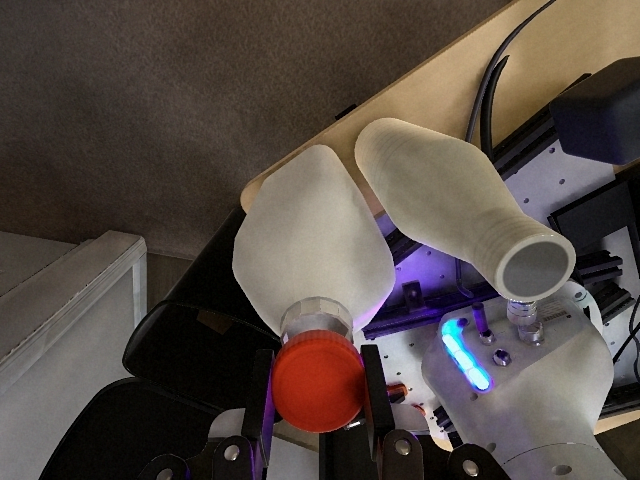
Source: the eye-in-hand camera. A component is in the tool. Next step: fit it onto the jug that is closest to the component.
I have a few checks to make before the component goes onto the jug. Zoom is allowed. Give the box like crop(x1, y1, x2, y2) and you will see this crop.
crop(230, 280, 390, 440)
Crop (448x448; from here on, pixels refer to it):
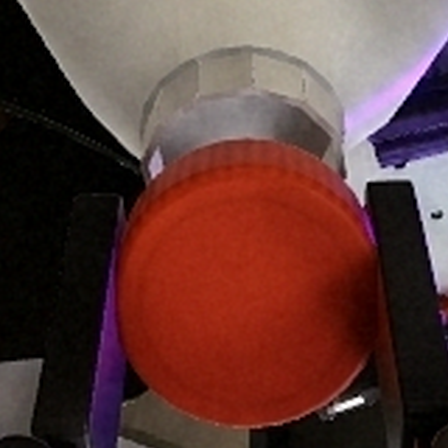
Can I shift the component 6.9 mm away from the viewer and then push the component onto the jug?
Not yet. That move goes the wrong way. Tilt the component's rear end 20 deg away from the viewer, pivoting on its leading end. Move the component 6.9 mm toward the viewer. Then push it straight on.
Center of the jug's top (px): (244,171)
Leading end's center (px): (248,257)
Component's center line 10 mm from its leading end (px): (248,291)
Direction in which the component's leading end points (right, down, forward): [0.00, -0.09, 1.00]
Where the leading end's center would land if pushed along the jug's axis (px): (246,203)
